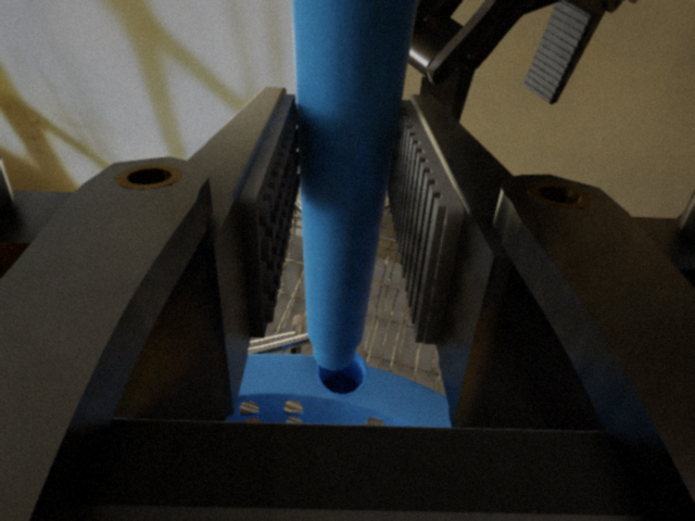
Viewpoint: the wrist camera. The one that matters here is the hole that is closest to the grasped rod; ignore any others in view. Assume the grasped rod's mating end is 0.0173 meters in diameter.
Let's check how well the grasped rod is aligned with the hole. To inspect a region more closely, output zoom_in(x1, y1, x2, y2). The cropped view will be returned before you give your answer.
zoom_in(250, 240, 400, 390)
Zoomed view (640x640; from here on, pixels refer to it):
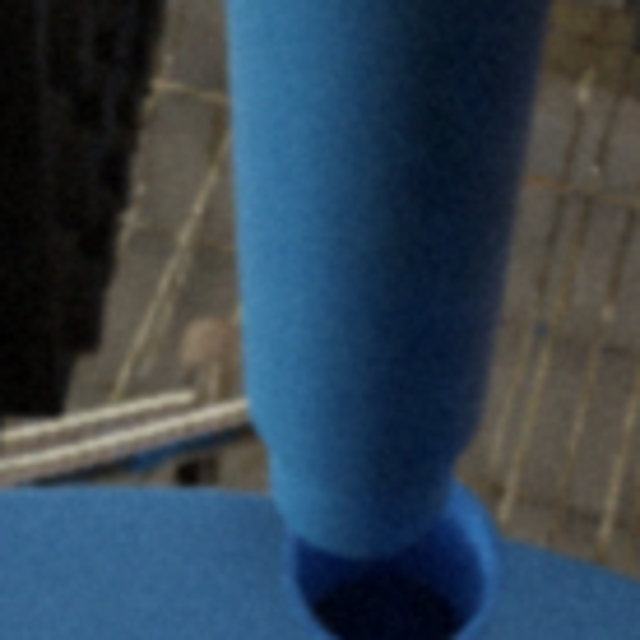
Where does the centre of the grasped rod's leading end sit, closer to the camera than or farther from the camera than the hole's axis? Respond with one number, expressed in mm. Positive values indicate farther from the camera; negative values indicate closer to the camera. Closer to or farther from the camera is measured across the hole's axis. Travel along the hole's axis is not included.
1.5
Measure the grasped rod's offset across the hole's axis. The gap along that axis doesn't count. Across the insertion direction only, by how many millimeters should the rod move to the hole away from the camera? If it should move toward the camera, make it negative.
-1.5 mm
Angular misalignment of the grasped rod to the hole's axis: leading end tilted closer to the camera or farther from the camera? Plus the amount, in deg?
1° closer
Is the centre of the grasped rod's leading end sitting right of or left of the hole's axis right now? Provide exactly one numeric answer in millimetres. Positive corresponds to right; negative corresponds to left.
-4.0
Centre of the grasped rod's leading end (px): (361, 476)
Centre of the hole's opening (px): (394, 562)
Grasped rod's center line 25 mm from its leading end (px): (368, 345)
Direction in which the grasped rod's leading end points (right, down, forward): [-0.05, 0.60, 0.80]
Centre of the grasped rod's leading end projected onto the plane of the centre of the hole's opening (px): (356, 544)
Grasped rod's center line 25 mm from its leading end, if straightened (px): (371, 350)
